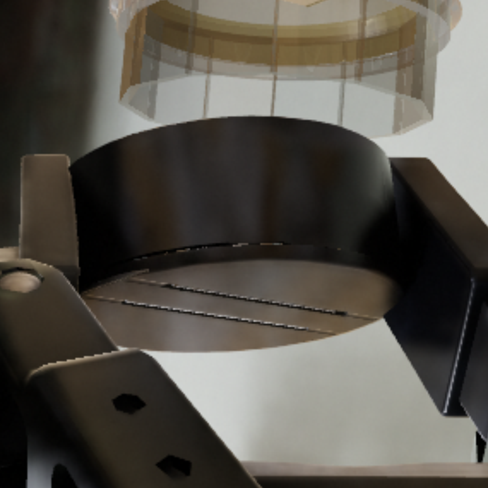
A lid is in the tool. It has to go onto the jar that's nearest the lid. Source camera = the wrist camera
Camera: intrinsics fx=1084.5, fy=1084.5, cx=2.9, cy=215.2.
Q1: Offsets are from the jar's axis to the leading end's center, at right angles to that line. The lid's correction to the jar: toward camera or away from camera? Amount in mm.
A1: Toward camera, 9.1 mm.
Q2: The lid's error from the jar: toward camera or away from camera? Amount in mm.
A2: Away from camera, 9.1 mm.
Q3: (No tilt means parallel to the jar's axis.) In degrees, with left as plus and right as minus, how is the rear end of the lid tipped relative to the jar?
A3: -9°
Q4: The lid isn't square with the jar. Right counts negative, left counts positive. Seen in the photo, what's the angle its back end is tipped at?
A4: -9°
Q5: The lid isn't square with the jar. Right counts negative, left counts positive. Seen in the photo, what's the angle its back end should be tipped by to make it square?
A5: 9°
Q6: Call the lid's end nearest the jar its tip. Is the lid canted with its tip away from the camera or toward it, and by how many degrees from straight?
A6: Tip away from the camera, 13°
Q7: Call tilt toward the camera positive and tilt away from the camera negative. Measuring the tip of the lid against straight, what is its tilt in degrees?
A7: -13°
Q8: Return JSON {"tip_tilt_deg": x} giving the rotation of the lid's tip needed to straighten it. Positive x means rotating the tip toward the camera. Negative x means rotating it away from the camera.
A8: {"tip_tilt_deg": 13}
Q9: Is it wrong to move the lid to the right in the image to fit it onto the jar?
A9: No
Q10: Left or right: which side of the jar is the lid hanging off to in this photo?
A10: left
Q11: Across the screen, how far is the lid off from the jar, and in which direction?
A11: 6.8 mm to the left
